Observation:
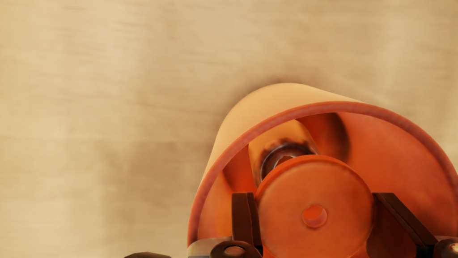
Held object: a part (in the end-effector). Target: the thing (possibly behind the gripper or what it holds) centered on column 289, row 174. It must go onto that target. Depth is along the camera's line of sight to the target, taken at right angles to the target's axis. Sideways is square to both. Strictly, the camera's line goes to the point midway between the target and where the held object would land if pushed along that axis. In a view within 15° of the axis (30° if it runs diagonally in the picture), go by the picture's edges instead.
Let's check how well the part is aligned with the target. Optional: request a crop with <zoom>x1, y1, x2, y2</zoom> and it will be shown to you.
<zoom>240, 88, 410, 258</zoom>
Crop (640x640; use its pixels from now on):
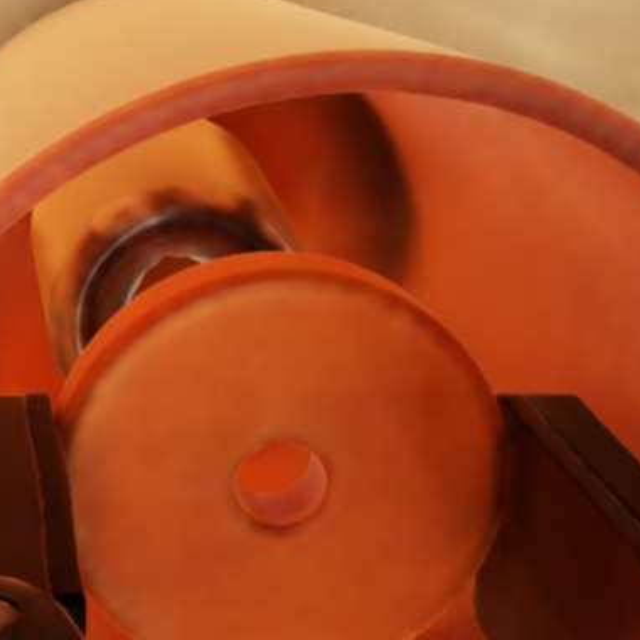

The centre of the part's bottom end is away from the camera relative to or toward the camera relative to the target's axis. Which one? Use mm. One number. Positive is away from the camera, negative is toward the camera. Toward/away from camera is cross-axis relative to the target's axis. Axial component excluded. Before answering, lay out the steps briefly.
Leading end at [266, 450], target at [187, 326]
Gap along the axis ≈ 27.3 mm
Pushed straight on, it lands at [215, 335]
Its miss has a component of 19.3 px away from the camera
Scale that way ≈ 9.42 px/mm
Offset = 19.3 / 9.42 = 2.0 mm
So: +2.0

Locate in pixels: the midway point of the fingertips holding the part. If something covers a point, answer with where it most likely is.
[262, 499]

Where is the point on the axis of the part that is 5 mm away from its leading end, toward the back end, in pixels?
[277, 474]

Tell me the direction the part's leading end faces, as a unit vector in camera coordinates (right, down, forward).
[-0.04, -0.25, 0.97]

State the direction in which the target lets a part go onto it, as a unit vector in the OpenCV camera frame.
[-0.03, -0.27, 0.96]

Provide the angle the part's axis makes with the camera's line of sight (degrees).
25°
